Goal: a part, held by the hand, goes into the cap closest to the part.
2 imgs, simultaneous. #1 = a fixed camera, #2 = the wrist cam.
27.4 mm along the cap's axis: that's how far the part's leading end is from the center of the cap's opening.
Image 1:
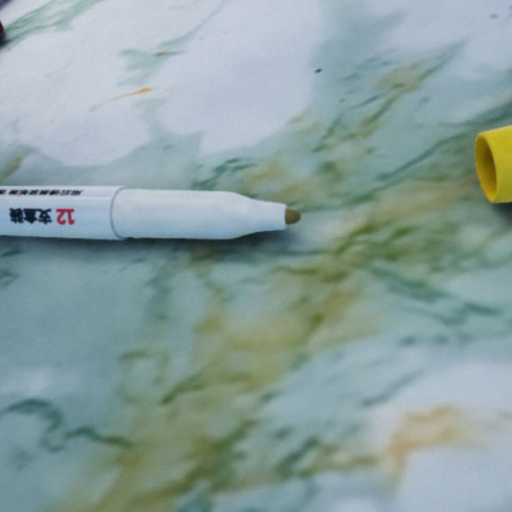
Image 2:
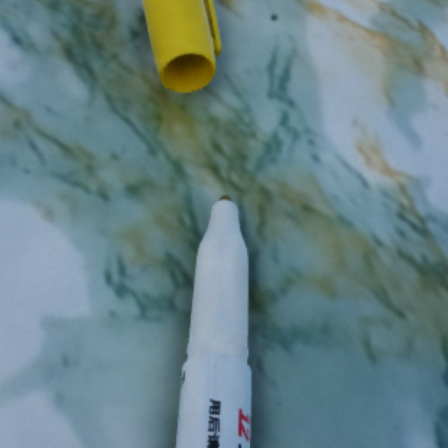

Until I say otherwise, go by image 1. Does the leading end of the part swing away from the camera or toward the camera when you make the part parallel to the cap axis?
Away
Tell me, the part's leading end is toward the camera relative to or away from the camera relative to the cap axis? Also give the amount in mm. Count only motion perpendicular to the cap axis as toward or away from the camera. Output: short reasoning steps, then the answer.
Image 1: leading end at (300, 217), cap at (485, 167)
Image 2: leading end at (225, 195), cap at (188, 73)
Let g be the gap along the axis, d the offset away from image 1's camera, and s the offset downward in image 1
s ≈ 3.2 mm
In image 1 it looks 26.5 mm out along the axis: 0.97 g + 0.25 d = 26.5
In image 2 it looks 1.9 mm across the axis (right is positive): -0.85 d + 0.53 s = 1.9
Solving: g = 27.4 mm, d = -0.2 mm
Answer: 0.2 mm toward
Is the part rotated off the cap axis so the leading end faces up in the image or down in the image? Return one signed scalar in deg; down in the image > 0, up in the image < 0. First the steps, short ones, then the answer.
Leading end at (300, 217)
50 mm back along its center line: (48, 211)
If it were straight, that would be at (29, 257)
The difference has a component of 43.1 px up in the image
At about 5.19 px/mm, that's 43.1 / 5.19 = 8.3 mm
Its rear end leans asin(8.3 / 50) = 10° that way, so its leading end points down in the image
Answer: 10
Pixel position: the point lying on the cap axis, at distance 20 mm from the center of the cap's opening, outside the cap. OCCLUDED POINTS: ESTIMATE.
(345, 190)
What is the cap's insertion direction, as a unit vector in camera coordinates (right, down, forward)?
[0.95, -0.16, -0.27]
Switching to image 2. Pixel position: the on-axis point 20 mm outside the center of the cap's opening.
(205, 155)
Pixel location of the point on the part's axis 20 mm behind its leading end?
(220, 296)
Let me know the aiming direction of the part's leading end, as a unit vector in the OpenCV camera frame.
[0.09, -0.79, 0.61]
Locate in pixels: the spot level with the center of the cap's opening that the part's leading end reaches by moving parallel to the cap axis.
(199, 80)
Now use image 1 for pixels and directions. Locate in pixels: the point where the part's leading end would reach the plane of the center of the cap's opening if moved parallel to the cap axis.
(490, 189)
